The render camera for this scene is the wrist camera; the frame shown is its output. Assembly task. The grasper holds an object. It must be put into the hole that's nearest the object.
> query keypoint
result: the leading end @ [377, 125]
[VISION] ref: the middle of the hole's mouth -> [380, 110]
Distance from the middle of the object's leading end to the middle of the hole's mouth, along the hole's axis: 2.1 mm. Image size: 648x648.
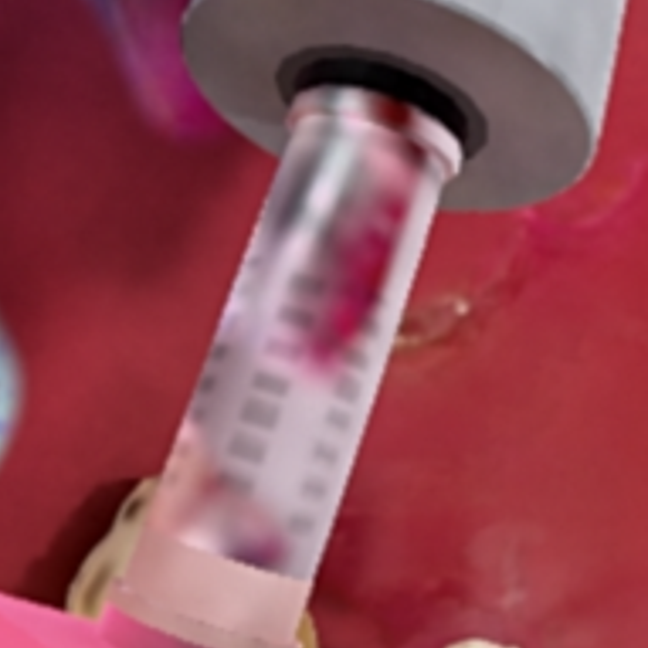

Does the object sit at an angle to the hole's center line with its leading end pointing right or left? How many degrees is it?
0°

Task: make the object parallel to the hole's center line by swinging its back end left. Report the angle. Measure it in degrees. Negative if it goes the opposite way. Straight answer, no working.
0

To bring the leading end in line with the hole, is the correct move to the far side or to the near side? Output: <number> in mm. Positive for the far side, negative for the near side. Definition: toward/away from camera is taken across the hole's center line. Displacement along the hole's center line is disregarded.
-0.3

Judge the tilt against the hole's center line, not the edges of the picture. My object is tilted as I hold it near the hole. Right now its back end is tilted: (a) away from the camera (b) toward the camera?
a
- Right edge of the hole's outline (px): [468, 139]
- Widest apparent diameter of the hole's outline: 182 px
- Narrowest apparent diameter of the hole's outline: 86 px
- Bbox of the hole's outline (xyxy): [294, 56, 468, 157]
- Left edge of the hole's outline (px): [292, 80]
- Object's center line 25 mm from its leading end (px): [316, 302]
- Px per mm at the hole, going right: 7.6
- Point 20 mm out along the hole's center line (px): [334, 244]
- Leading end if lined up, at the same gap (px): [375, 123]
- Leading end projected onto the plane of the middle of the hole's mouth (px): [382, 111]
